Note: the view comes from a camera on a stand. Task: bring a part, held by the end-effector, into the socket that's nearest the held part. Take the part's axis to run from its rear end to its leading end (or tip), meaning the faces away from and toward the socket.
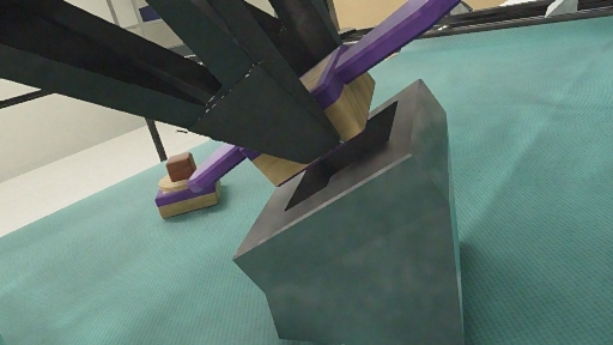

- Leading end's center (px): (328, 134)
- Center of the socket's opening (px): (343, 153)
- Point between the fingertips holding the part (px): (322, 130)
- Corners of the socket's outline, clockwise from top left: (313, 156), (398, 99), (386, 149), (282, 213)
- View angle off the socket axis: 76°
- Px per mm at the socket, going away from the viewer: 0.9
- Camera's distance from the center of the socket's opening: 12.5 cm

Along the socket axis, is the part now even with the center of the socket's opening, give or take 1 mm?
No
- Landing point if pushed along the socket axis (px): (343, 152)

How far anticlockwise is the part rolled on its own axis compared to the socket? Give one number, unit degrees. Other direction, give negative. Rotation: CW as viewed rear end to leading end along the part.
-1

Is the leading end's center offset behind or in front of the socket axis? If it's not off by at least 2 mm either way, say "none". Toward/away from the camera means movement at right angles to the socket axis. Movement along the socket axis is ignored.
none

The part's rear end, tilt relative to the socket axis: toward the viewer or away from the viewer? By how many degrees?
5° toward

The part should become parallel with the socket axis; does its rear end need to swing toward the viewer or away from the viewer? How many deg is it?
5° away

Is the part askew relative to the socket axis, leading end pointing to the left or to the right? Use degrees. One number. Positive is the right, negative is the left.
1
